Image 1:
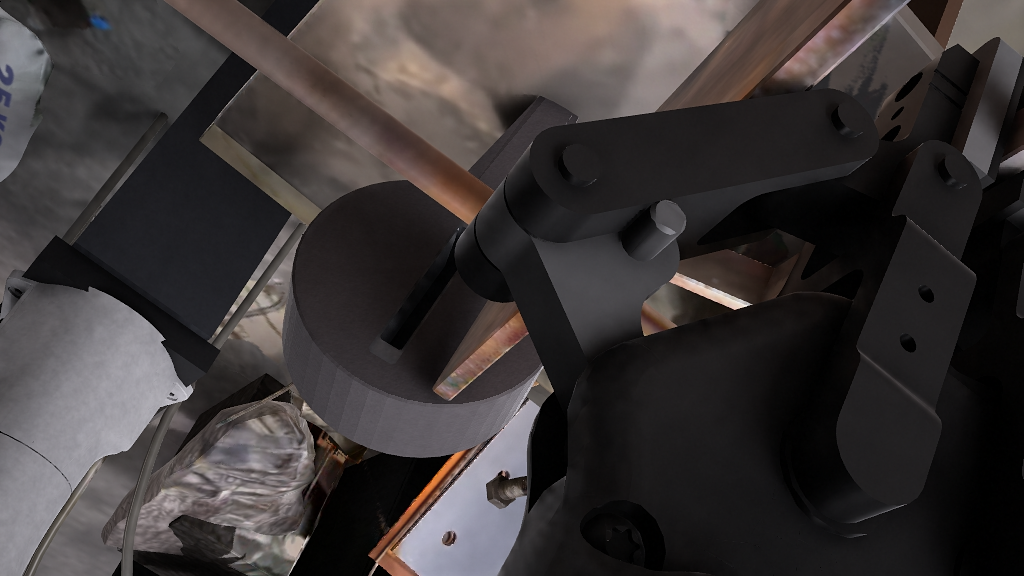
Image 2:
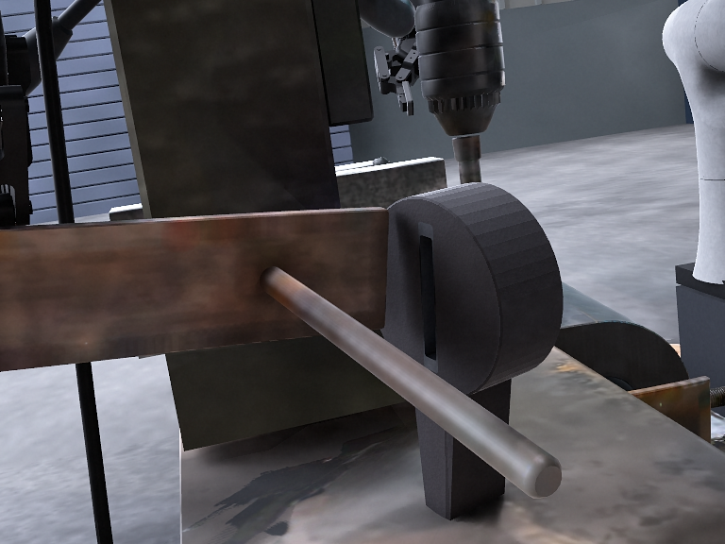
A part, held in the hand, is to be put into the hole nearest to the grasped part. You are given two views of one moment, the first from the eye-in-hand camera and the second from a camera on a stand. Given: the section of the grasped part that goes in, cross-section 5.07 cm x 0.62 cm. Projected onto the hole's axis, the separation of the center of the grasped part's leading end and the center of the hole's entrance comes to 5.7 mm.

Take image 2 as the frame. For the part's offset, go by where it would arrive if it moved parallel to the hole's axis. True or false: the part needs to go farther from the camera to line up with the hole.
False

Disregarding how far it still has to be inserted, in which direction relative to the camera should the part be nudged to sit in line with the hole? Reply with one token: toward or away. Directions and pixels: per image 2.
toward

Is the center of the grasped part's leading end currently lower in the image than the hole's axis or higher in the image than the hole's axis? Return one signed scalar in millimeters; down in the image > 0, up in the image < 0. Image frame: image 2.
-17

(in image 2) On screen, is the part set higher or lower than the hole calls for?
higher

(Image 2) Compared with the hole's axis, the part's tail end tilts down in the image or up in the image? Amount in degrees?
10.0° up

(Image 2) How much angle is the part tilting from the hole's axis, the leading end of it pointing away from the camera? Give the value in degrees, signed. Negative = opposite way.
-7.1

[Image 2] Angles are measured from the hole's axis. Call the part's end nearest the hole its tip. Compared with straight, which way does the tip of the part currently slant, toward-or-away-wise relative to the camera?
Toward the camera

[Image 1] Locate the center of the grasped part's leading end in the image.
[480, 330]

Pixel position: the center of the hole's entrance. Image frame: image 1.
[432, 284]

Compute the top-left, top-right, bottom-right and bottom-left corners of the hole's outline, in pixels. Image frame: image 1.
[460, 224], [480, 236], [400, 350], [378, 338]

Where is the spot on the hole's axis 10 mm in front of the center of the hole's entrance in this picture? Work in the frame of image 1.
[439, 265]

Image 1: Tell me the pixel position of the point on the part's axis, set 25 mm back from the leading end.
[513, 297]

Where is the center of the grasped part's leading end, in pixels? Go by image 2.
[384, 268]

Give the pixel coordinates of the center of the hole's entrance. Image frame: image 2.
[428, 298]

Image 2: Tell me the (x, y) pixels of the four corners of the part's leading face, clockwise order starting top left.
[383, 206], [390, 209], [385, 329], [379, 324]

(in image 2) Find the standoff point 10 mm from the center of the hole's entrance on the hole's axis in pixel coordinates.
[409, 304]

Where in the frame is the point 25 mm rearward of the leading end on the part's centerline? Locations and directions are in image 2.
[329, 273]

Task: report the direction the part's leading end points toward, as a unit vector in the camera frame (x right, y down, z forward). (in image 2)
[0.90, -0.08, 0.43]

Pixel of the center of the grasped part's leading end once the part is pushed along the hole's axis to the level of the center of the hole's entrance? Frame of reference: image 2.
[395, 265]

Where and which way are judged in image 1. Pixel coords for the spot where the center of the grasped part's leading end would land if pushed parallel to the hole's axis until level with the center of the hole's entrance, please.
[476, 340]
